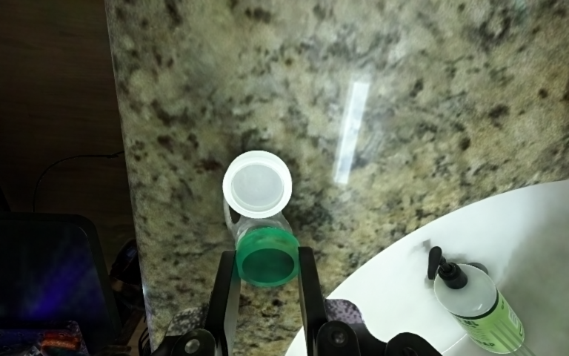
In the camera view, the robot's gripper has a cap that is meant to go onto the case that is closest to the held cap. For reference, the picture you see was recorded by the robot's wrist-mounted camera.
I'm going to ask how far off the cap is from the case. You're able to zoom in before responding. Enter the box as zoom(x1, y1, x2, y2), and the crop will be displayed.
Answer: zoom(220, 190, 340, 310)
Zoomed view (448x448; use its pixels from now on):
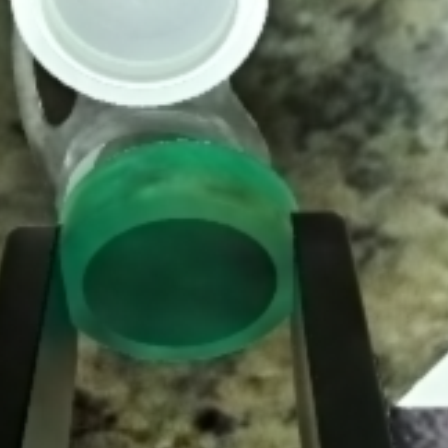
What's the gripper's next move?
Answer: Tilt the cap's tail end 2° left and 9° to the near side, pivoting on its leading end. Shift the cap 3.4 mm left and 1.7 mm to the far side. Then guide it straight on.
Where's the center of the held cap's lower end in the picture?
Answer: (180, 227)
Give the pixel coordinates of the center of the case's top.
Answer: (155, 208)
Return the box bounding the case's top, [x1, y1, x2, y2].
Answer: [55, 124, 254, 285]
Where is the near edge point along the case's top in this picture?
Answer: (159, 123)
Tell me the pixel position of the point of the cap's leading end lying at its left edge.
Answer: (59, 226)
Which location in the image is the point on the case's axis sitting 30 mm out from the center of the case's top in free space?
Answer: (141, 391)
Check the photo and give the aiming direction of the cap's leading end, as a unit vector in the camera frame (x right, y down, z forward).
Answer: [-0.06, -0.52, 0.85]
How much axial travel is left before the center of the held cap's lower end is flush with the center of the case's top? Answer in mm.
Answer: 5.9 mm
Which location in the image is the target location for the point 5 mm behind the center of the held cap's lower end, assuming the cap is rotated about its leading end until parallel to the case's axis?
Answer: (179, 254)
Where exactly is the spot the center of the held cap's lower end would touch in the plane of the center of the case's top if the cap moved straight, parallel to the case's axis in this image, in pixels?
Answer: (181, 198)
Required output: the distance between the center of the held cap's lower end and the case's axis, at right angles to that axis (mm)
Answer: 3.8 mm
